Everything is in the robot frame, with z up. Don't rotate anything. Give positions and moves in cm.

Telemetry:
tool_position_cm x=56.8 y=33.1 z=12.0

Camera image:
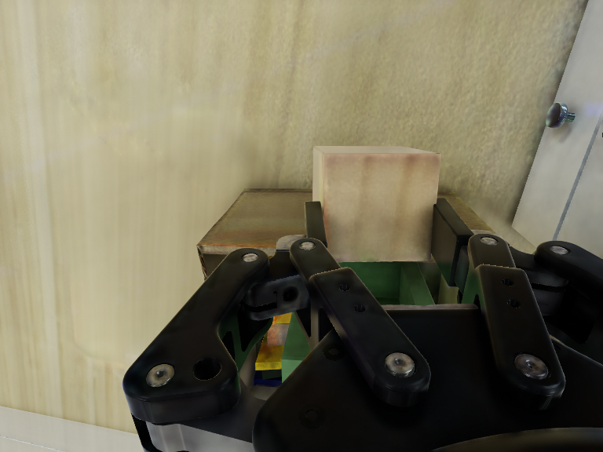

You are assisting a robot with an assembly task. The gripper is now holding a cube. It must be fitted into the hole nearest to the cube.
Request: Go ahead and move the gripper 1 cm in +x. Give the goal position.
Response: x=57.8 y=33.1 z=12.0
